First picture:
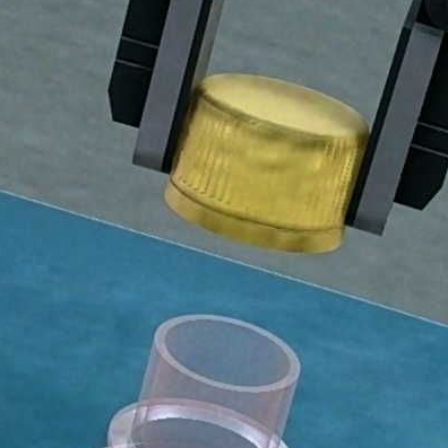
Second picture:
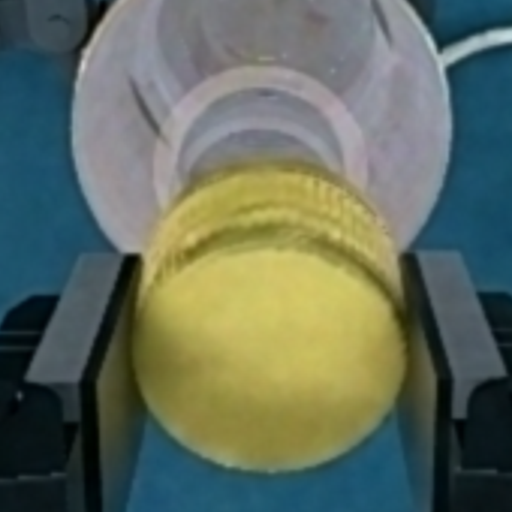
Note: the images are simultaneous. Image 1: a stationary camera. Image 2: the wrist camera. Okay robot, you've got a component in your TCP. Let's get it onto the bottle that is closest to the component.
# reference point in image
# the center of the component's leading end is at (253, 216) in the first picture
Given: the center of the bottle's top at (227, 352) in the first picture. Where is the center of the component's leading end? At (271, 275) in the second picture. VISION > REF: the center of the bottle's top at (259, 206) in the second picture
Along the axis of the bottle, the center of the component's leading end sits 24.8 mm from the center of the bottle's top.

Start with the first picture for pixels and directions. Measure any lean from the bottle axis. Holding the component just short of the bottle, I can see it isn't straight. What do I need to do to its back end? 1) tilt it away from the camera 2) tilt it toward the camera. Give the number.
2

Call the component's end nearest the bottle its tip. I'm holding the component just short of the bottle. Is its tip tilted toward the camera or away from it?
Toward the camera.

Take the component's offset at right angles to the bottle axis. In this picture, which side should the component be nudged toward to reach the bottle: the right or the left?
It should be nudged toward the right.

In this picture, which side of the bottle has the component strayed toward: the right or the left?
It has strayed toward the left.

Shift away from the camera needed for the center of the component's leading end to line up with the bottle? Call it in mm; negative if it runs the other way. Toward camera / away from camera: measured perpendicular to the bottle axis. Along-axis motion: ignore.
-2

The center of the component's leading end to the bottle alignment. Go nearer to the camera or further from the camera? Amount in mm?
Nearer, 2 mm
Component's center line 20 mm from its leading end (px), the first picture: (284, 104)
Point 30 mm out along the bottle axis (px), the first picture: (270, 197)
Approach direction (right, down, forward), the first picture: [-0.22, 0.87, 0.45]
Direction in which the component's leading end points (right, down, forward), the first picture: [-0.24, 0.92, 0.31]
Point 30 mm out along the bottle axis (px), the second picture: (254, 273)
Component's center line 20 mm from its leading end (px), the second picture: (270, 358)
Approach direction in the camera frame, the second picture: [-0.03, -0.23, 0.97]
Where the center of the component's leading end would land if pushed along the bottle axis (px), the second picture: (273, 219)
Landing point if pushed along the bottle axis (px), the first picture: (218, 343)

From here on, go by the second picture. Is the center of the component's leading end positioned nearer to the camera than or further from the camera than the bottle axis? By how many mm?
Further, 2 mm
